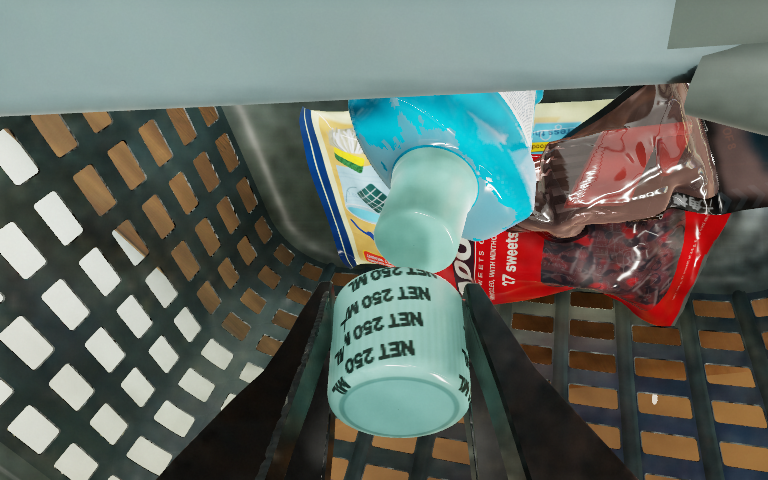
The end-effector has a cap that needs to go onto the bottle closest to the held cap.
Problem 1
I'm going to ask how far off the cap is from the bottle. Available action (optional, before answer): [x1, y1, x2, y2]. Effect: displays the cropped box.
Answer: [270, 200, 550, 480]
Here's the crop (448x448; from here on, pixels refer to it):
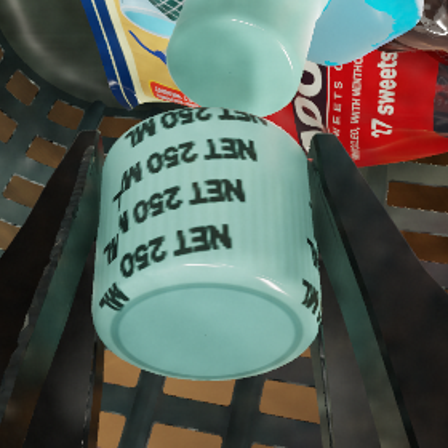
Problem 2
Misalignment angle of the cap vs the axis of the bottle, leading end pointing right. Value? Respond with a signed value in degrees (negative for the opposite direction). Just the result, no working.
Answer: -14
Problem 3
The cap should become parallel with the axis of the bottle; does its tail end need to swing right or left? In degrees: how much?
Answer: Left, 14°
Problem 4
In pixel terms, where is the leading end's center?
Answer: (206, 172)
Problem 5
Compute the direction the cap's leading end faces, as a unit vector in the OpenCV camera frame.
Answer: [0.02, -0.68, 0.73]
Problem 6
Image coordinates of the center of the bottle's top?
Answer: (230, 73)
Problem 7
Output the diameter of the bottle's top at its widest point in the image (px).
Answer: 138 px
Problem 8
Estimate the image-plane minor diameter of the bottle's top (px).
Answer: 98 px
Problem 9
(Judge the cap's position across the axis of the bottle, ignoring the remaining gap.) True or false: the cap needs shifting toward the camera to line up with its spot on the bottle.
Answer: True
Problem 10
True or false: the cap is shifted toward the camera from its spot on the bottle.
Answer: False
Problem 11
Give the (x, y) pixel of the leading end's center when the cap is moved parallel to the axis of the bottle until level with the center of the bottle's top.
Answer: (231, 93)
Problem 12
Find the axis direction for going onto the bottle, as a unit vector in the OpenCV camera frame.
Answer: [0.26, -0.66, 0.71]
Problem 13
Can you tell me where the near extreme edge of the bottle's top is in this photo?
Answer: (246, 23)
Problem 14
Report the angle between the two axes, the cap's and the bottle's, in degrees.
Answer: 14°
